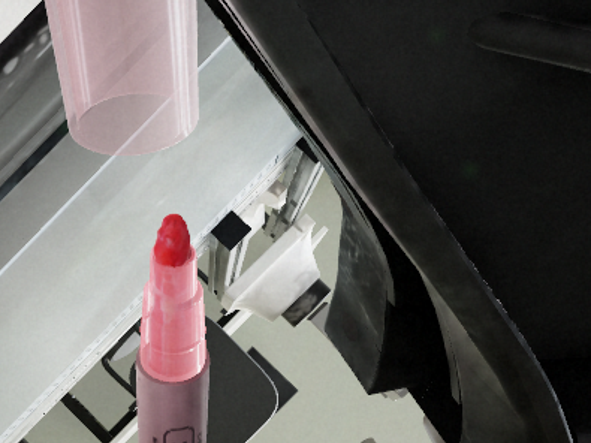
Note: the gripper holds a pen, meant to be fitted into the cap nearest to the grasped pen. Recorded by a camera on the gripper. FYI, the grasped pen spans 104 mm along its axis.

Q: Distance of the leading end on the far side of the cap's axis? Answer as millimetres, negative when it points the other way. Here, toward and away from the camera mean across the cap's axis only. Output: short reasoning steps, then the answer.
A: Leading end at (174,215), cap at (133,121)
Gap along the axis ≈ 18.6 mm
Pushed straight in, it lands at (165,70)
Its miss has a component of 47.3 px to the far side
Scale that way ≈ 4.79 px/mm
Offset = 47.3 / 4.79 = 9.9 mm
Final answer: 9.9
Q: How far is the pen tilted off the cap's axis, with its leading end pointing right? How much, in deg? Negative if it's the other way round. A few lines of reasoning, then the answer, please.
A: Leading end at (174,215)
30 mm back along its center line: (173,374)
If it were straight, that would be at (184,375)
The difference has a component of 11.1 px left
At about 6.49 px/mm, that's 11.1 / 6.49 = 1.7 mm
Its tail end leans asin(1.7 / 30) = 3° that way, so its leading end points right
Final answer: 3
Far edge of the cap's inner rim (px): (132,93)
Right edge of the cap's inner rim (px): (189,116)
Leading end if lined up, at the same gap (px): (148,269)
